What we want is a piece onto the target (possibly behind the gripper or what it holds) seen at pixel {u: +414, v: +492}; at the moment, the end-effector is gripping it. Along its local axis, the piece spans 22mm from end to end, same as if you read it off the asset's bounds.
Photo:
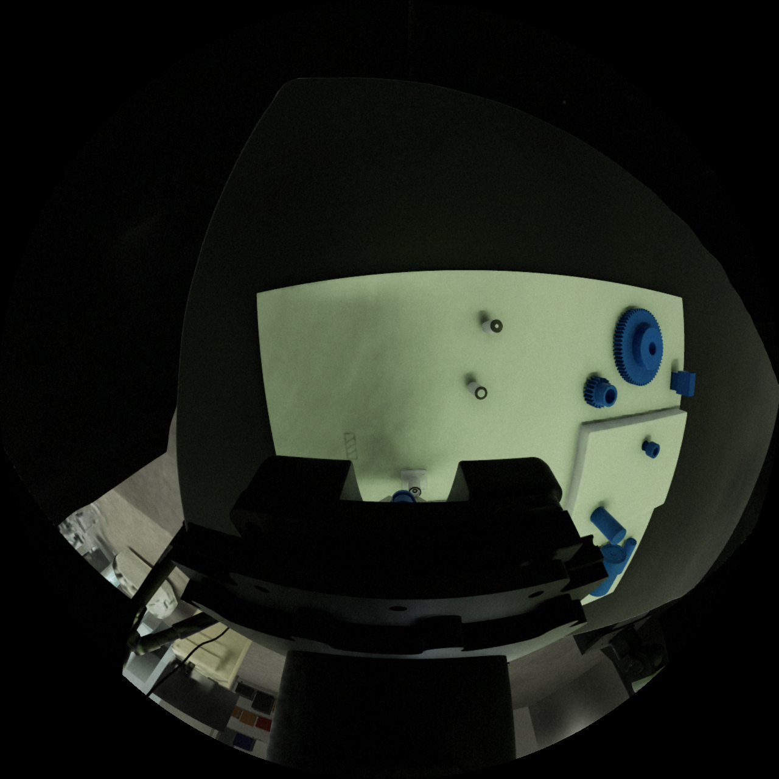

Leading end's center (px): [403, 500]
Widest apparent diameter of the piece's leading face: 24 px
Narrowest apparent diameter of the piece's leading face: 21 px
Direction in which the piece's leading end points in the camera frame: [0.05, -0.03, 1.00]
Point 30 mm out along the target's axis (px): [416, 520]
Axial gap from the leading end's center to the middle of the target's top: 8.8 mm
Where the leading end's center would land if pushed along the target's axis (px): [403, 492]
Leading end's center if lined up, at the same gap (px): [415, 499]
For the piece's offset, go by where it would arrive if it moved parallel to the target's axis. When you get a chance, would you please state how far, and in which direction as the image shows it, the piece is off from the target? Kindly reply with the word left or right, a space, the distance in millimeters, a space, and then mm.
left 7.7 mm
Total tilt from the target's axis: 8°
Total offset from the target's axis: 7.7 mm
